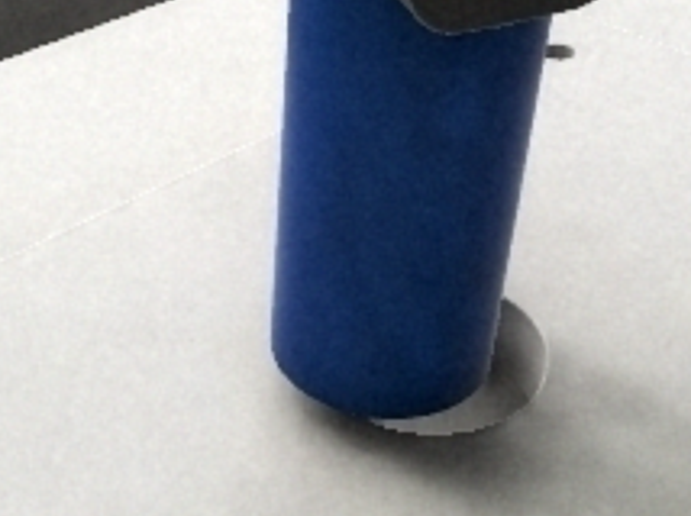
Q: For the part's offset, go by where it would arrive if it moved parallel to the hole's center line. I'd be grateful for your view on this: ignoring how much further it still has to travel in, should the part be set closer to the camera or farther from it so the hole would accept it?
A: farther
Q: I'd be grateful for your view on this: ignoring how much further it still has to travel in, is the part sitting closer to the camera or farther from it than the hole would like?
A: closer
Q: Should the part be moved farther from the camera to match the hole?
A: Yes
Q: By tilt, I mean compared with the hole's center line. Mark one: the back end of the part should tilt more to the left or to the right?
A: left
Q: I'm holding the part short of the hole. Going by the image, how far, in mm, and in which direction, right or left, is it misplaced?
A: 3.5 mm, left
